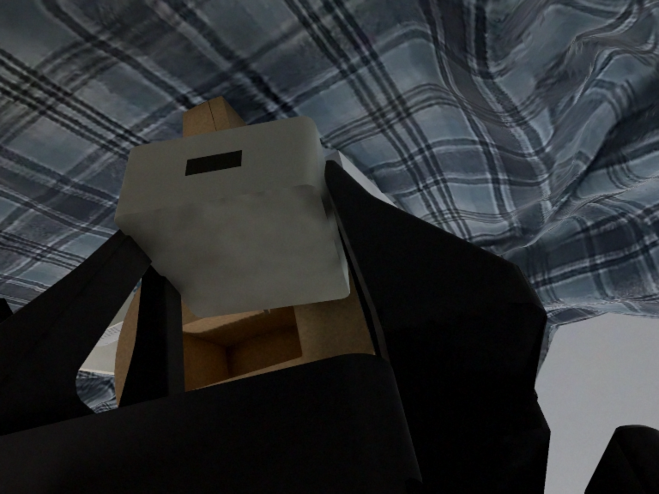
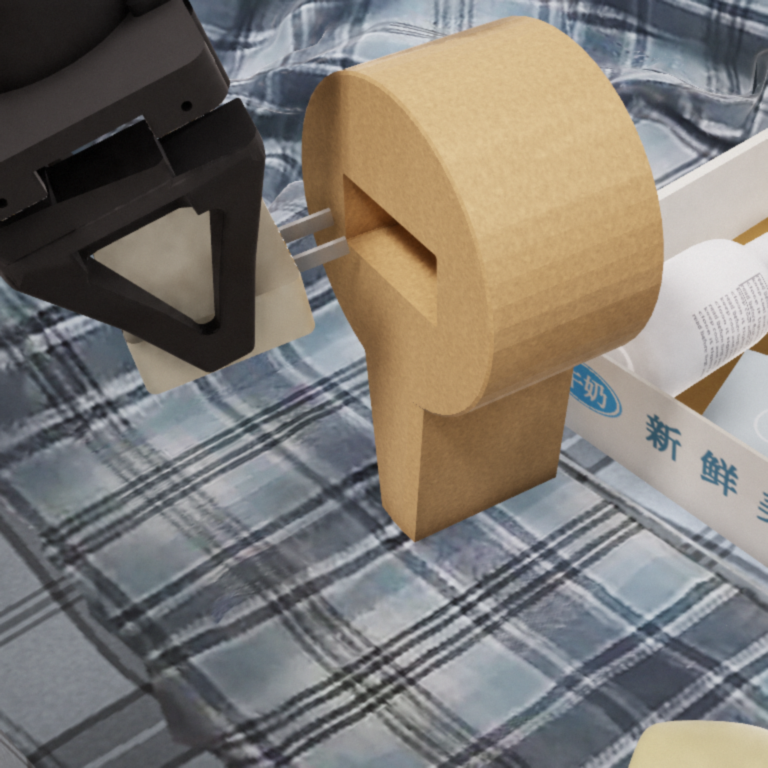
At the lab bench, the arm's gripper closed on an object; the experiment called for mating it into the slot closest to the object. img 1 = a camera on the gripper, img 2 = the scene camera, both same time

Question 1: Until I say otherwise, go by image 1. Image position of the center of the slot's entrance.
(232, 342)
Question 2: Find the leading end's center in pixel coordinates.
(287, 303)
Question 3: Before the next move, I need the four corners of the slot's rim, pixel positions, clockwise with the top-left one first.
(170, 329), (290, 288), (302, 356), (175, 395)
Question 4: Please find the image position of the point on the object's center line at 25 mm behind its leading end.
(265, 262)
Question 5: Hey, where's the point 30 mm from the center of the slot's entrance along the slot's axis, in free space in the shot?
(178, 323)
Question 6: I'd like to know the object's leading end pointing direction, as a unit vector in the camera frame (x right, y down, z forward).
[0.18, 0.56, 0.81]
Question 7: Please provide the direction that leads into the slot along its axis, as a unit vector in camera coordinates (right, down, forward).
[0.34, 0.34, 0.88]
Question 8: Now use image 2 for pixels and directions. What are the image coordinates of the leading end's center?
(339, 230)
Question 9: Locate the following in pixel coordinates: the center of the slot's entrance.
(388, 248)
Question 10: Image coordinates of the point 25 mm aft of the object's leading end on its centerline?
(255, 263)
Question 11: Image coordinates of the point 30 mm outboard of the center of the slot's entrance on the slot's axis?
(290, 286)
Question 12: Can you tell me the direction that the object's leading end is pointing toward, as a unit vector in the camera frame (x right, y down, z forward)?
[0.92, -0.37, 0.11]
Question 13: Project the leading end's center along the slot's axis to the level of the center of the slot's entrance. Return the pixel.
(347, 227)
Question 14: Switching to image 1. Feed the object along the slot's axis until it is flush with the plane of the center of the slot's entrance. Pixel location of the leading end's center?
(290, 305)
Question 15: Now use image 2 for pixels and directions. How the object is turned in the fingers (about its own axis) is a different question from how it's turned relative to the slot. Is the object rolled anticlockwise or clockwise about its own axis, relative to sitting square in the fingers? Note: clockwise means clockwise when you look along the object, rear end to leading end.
Clockwise
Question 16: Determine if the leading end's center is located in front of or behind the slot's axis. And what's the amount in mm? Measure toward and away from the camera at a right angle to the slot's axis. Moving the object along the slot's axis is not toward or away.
21 mm behind
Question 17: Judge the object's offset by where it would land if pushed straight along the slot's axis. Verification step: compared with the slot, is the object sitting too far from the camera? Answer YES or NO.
YES
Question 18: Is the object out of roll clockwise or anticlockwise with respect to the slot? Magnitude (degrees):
5.7° clockwise
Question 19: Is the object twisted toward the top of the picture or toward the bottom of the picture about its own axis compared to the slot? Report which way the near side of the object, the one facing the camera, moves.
Down
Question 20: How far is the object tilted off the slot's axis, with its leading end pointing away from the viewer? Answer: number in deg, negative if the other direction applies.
-16.1
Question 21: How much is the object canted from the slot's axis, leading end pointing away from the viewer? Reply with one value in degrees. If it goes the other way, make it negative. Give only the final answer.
-16.1
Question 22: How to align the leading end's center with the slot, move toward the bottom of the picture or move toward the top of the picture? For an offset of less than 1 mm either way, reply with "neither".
Down
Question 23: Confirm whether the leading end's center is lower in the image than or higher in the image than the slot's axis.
Higher
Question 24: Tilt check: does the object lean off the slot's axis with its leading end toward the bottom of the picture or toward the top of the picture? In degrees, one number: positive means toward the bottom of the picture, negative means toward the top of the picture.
-1.1
